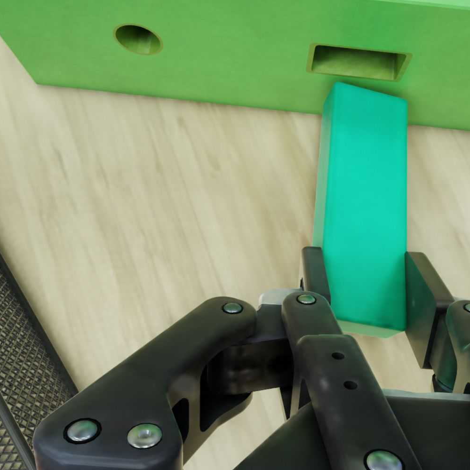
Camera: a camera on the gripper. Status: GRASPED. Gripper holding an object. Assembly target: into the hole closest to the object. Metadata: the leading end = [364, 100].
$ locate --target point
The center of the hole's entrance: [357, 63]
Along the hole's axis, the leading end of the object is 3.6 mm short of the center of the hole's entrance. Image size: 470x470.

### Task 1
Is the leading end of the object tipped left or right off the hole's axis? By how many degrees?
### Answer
left, 1°

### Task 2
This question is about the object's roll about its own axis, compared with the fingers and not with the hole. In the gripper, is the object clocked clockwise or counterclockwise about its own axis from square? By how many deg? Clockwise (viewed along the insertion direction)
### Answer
clockwise, 13°

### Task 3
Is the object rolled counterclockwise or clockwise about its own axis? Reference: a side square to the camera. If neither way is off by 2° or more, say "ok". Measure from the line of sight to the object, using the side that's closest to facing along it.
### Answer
clockwise

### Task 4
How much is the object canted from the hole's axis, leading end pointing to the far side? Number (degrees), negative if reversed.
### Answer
+9

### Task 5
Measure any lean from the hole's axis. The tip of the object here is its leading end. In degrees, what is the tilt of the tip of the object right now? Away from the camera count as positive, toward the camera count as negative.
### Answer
+9°

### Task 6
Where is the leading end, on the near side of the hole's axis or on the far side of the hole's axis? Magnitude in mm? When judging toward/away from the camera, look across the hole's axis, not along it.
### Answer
far side, 19 mm

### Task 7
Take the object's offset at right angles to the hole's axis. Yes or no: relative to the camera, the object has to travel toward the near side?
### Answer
Yes

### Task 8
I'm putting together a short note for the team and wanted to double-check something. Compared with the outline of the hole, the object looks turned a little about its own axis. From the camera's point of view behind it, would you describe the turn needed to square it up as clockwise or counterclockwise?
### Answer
Counterclockwise

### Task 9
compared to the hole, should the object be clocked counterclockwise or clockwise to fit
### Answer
counterclockwise

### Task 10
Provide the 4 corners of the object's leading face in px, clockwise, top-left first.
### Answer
[335, 79], [408, 98], [391, 120], [322, 102]

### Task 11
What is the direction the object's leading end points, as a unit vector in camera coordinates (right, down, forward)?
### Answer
[0.11, -0.92, 0.38]

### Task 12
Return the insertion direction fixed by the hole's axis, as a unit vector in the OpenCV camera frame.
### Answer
[0.11, -0.97, 0.23]

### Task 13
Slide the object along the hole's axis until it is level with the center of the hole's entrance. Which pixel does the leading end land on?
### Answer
[365, 92]

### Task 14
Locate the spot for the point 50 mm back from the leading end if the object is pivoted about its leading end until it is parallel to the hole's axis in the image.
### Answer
[355, 224]
